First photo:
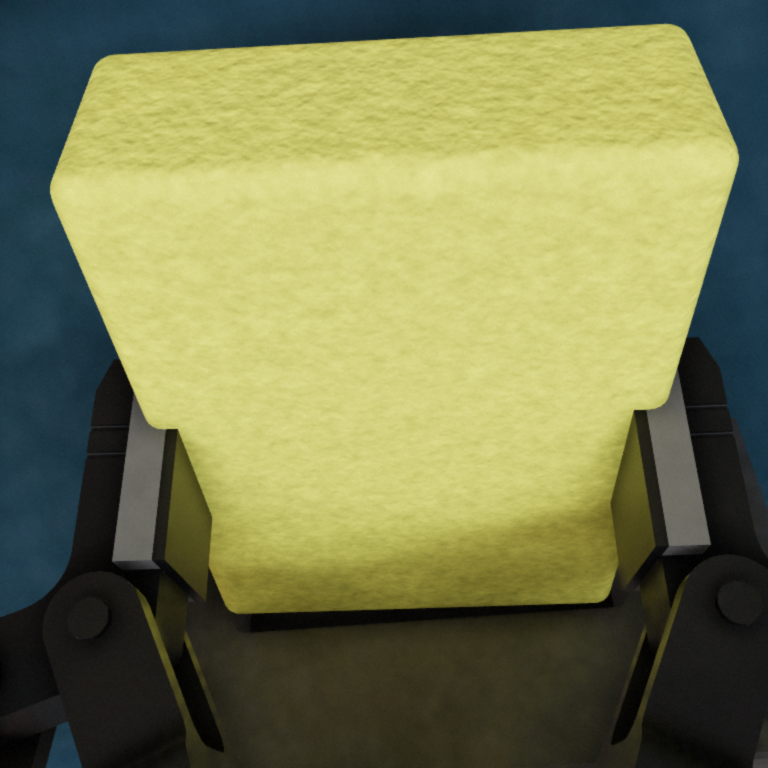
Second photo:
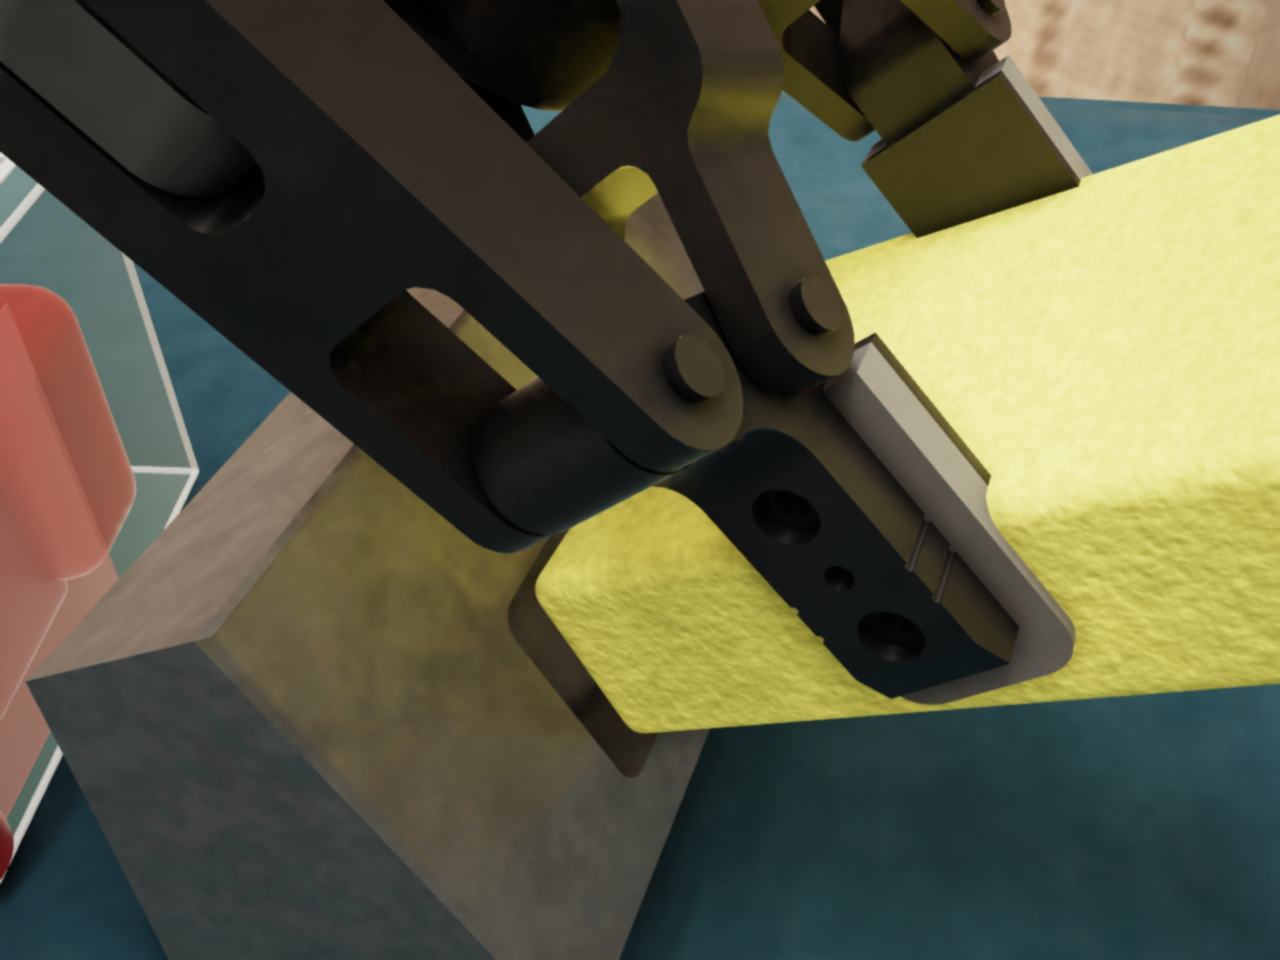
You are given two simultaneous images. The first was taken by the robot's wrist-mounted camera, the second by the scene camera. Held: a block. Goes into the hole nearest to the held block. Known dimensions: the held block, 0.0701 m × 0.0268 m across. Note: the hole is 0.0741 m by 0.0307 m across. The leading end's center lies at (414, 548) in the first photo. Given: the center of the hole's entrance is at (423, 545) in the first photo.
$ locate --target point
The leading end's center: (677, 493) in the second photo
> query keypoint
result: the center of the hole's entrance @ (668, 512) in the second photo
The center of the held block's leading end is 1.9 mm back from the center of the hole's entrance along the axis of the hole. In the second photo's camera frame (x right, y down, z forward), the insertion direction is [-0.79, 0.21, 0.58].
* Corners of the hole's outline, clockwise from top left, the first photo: (240, 492), (600, 464), (632, 605), (229, 633)
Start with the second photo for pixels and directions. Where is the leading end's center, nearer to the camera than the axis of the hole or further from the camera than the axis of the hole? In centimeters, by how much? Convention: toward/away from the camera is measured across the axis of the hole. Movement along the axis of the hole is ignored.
Further, 0.06 cm
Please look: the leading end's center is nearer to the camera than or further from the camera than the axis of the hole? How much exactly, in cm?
Further, 0.06 cm
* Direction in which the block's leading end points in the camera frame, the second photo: [-0.79, 0.18, 0.59]
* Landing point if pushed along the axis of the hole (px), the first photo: (415, 553)
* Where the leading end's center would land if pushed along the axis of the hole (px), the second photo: (666, 496)
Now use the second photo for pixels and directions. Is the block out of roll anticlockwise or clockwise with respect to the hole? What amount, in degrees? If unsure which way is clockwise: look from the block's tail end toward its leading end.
Clockwise, 2 degrees
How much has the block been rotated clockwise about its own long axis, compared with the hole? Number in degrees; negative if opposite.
2
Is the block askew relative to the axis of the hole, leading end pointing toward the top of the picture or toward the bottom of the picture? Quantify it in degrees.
Up, 2 degrees
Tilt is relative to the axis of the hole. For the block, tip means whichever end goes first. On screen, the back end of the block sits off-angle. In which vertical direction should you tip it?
Up
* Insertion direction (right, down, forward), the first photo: [0.09, 0.62, 0.78]
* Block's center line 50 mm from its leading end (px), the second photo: (1014, 420)
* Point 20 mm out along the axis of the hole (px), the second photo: (787, 483)
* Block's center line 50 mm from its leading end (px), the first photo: (404, 381)
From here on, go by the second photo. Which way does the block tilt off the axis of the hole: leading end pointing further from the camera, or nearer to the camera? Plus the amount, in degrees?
Further, 1 degree
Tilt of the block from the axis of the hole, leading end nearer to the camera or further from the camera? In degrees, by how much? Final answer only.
Further, 1 degree
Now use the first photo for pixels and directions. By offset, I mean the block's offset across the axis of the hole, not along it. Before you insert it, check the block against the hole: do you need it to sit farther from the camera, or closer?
Farther
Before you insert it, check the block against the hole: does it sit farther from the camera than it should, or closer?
Closer
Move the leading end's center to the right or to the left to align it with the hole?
Right
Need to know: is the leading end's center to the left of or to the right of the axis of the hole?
Left
